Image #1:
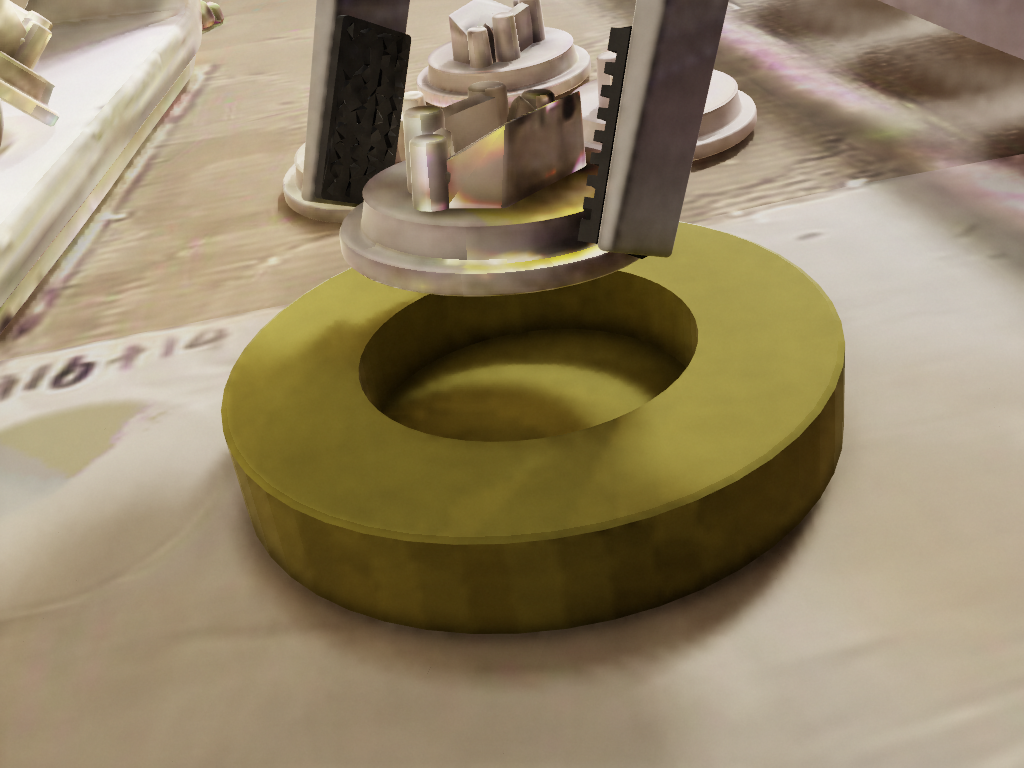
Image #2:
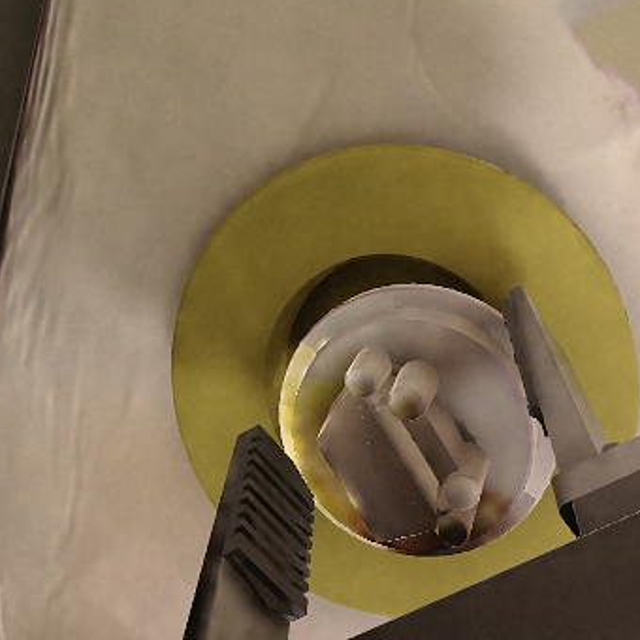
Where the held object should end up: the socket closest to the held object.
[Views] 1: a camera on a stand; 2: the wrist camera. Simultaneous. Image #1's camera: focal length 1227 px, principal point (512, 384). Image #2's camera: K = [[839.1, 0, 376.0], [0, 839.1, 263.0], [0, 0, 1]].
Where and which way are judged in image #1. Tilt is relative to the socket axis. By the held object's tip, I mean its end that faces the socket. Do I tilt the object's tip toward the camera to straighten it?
No.
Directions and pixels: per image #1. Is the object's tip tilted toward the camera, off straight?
Yes.
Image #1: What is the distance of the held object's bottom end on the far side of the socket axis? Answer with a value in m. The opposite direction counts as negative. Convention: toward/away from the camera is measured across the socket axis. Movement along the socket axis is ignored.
0.012
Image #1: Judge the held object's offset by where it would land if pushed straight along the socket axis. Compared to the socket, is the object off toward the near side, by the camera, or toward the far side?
Toward the far side, 12 mm.
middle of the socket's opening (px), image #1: (526, 343)
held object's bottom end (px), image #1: (502, 235)
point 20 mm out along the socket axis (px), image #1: (514, 258)
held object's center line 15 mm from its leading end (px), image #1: (497, 166)
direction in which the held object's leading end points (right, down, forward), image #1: [0.07, 0.89, 0.45]
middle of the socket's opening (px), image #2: (387, 386)
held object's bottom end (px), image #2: (417, 419)
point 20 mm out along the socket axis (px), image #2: (368, 404)
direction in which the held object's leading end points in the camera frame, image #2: [0.20, -0.18, 0.96]
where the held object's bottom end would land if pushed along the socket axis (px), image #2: (432, 399)
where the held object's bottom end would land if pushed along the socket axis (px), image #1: (514, 316)
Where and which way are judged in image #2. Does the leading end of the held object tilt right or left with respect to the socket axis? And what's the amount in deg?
3 degrees left
